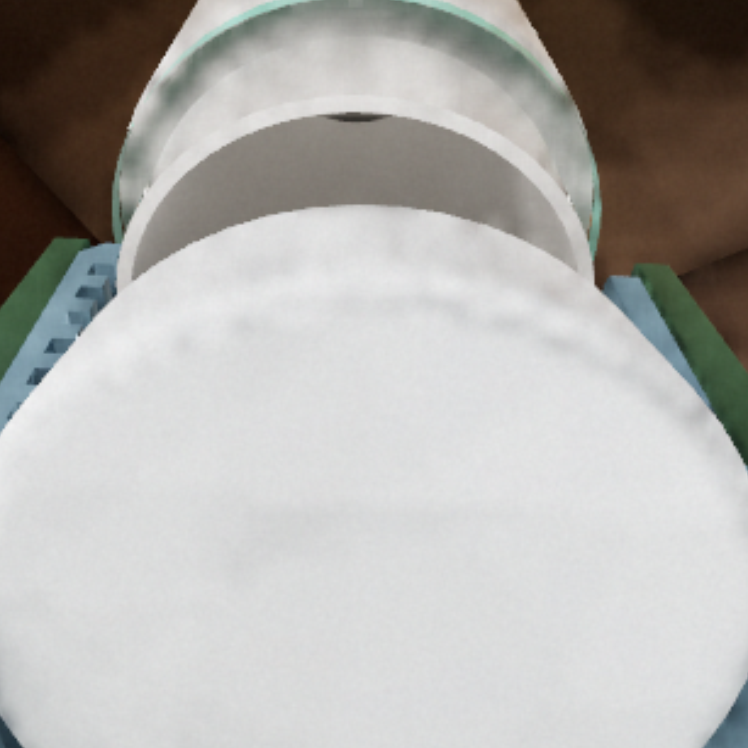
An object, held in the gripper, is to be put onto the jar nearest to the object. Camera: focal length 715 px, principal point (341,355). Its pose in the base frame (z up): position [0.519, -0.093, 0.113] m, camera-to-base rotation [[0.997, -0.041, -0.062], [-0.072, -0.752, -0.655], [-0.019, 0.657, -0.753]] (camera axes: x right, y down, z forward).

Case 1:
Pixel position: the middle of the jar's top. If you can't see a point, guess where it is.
(353,326)

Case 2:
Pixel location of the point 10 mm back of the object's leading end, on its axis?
(359,595)

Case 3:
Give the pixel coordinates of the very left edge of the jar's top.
(119,325)

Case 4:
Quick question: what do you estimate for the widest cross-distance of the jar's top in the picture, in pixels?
478

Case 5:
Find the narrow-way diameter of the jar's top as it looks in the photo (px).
382

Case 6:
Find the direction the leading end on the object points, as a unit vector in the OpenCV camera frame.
[0.01, -0.43, 0.90]

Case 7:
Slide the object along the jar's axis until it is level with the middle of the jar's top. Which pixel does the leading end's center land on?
(358,379)

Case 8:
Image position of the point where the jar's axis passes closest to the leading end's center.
(352,453)

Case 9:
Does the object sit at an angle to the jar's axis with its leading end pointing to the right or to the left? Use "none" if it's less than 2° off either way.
none

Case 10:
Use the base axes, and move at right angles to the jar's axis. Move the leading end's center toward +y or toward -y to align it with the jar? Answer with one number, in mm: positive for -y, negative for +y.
-6.6

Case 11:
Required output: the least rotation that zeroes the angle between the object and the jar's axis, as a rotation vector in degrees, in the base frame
[16, -2, 0]

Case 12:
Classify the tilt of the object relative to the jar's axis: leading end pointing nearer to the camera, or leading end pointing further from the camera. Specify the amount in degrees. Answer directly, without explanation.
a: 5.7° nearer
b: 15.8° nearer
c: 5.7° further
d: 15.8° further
d

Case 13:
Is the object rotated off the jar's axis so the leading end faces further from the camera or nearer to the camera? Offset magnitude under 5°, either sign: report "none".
further

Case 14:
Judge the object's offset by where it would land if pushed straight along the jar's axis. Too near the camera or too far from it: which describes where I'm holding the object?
Too far from it.

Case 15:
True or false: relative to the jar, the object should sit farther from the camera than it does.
False
